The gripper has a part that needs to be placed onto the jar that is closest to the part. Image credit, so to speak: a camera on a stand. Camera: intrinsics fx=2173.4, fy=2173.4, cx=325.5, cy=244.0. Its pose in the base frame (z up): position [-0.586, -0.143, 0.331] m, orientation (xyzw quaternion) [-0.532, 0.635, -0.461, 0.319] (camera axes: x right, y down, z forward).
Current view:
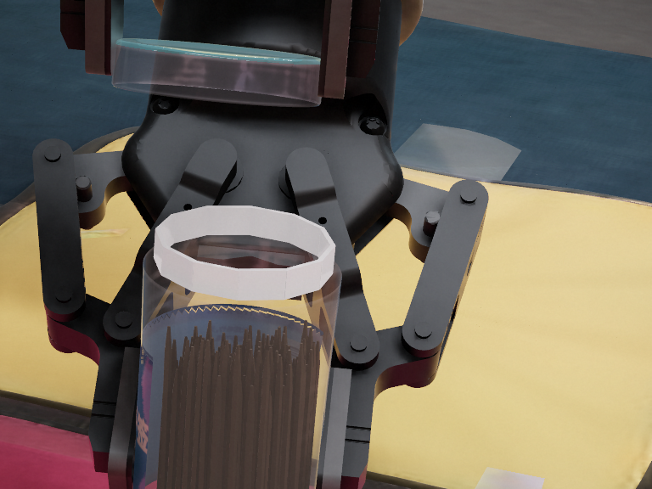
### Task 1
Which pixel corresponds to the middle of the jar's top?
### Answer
(245, 236)
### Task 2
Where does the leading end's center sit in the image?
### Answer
(216, 95)
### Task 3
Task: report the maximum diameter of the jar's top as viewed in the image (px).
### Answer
177 px
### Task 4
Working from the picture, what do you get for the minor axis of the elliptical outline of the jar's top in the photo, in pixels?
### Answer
66 px
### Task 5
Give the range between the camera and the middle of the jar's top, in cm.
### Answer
58.4 cm
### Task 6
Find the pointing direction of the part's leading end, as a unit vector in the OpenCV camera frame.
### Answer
[-0.10, 0.99, 0.13]
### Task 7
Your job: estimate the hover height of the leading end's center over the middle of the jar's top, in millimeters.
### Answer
40.1 mm
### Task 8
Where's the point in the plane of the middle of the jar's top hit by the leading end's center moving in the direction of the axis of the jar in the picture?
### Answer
(206, 237)
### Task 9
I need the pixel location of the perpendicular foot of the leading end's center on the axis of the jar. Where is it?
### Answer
(256, 94)
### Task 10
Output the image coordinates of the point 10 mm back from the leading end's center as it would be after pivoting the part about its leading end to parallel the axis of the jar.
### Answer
(218, 58)
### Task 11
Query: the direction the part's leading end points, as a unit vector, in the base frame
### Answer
[-0.24, 0.07, -0.97]
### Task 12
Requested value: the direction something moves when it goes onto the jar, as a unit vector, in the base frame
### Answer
[0.00, 0.00, -1.00]
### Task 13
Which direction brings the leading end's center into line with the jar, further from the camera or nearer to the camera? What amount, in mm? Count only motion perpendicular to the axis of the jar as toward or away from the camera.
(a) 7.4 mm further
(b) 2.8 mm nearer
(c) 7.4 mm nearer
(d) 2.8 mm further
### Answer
d
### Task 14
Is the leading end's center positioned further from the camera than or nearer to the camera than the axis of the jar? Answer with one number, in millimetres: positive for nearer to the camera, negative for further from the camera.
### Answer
2.8
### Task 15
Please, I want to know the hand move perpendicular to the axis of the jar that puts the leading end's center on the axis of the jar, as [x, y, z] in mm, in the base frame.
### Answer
[0.5, -10.8, 0.0]
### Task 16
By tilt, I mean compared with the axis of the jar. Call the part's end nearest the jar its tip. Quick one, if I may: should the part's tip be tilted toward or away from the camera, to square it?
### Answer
Away
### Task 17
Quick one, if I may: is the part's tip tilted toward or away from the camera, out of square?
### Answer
Toward
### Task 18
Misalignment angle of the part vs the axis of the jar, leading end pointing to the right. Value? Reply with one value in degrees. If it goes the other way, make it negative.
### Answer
-1
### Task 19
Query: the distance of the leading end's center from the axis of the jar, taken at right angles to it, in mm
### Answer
10.8 mm
